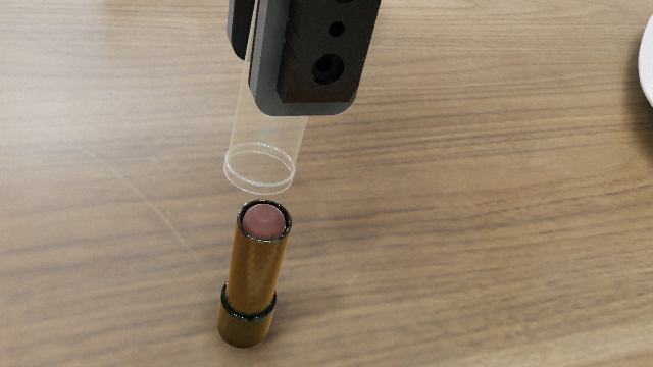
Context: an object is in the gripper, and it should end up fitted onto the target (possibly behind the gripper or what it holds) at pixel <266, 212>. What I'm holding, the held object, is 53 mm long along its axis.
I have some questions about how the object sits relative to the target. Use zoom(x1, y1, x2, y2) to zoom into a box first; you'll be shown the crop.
zoom(160, 90, 320, 250)
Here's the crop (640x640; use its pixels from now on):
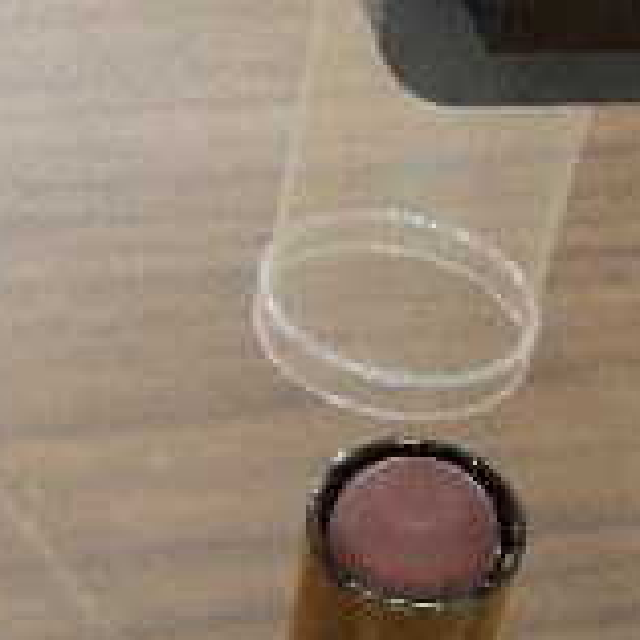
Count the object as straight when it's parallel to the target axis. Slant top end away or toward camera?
toward
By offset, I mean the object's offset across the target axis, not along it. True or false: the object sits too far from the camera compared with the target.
True
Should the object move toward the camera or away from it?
toward
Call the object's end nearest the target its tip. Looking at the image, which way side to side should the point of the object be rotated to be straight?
Right
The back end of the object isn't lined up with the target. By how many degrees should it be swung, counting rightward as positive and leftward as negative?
-2°
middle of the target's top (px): [423, 490]
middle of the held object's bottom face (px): [392, 331]
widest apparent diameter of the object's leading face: 281 px
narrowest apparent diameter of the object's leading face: 167 px
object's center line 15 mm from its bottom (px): [436, 138]
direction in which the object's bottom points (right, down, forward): [-0.25, 0.77, 0.59]
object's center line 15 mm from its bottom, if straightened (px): [422, 160]
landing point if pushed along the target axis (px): [376, 426]
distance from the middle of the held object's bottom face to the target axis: 6 mm
